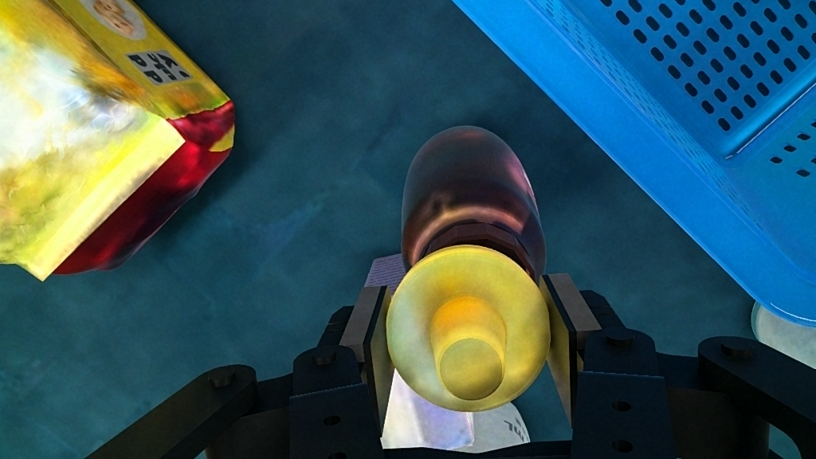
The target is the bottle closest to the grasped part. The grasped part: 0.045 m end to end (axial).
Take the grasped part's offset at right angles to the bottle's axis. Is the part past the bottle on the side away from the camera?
Yes

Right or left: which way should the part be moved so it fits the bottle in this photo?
right

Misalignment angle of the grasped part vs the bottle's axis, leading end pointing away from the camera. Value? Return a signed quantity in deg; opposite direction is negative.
14

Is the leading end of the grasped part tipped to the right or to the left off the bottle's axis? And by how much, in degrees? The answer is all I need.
Left, 1°
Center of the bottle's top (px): (476, 290)
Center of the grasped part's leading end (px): (466, 319)
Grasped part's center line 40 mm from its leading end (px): (470, 362)
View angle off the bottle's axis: 23°
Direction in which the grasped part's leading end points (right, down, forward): [0.08, -0.06, 1.00]
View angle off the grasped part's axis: 12°
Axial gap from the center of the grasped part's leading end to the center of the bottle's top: 15 mm
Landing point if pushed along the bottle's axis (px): (465, 297)
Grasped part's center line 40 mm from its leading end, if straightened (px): (470, 407)
